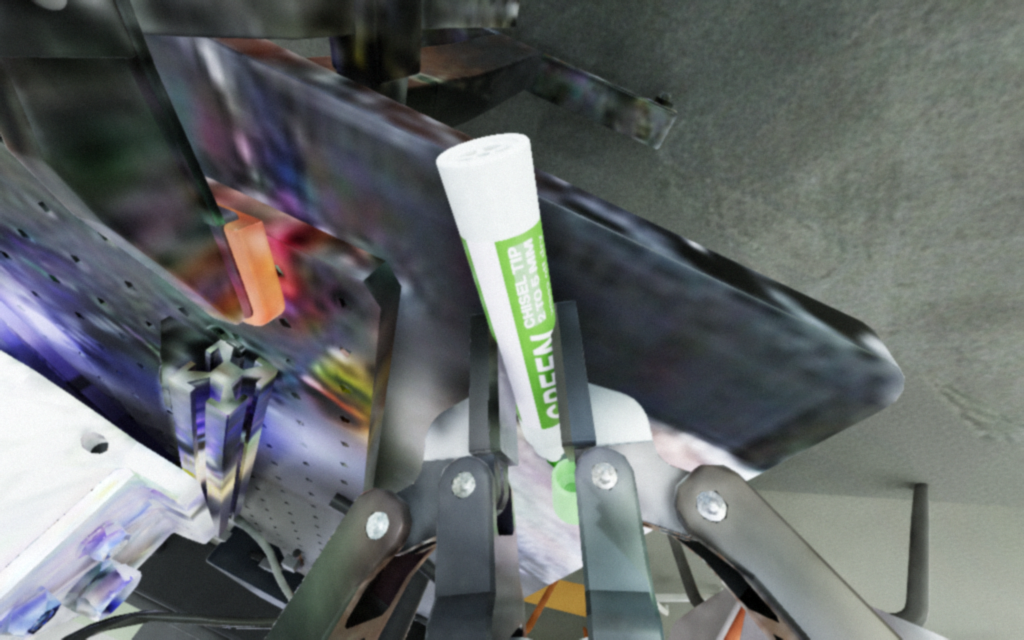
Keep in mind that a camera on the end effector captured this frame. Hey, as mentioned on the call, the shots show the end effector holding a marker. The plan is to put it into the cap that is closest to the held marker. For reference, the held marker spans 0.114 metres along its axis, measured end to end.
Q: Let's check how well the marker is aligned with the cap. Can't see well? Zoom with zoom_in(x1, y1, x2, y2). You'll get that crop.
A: zoom_in(490, 400, 620, 530)
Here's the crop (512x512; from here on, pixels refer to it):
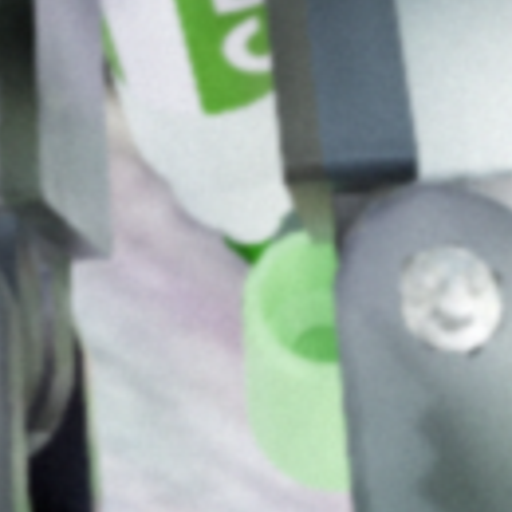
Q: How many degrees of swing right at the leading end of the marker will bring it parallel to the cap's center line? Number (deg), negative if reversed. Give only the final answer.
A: -4
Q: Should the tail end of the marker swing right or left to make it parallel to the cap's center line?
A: right
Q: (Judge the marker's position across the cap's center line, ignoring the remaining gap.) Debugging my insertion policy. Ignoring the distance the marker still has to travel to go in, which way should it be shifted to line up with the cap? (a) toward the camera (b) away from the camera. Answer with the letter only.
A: b
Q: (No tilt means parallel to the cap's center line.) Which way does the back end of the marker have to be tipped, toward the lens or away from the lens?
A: Away from the lens
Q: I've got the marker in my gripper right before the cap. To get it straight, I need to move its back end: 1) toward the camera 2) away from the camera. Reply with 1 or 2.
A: 2
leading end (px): (251, 243)
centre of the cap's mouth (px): (324, 301)
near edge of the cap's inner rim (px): (329, 364)
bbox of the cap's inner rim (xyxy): [259, 242, 390, 363]
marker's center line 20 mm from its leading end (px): (223, 124)
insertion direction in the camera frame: [0.12, 0.79, 0.60]
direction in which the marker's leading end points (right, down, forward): [0.20, 0.76, 0.61]
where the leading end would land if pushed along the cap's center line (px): (259, 327)
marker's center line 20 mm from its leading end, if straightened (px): (240, 117)
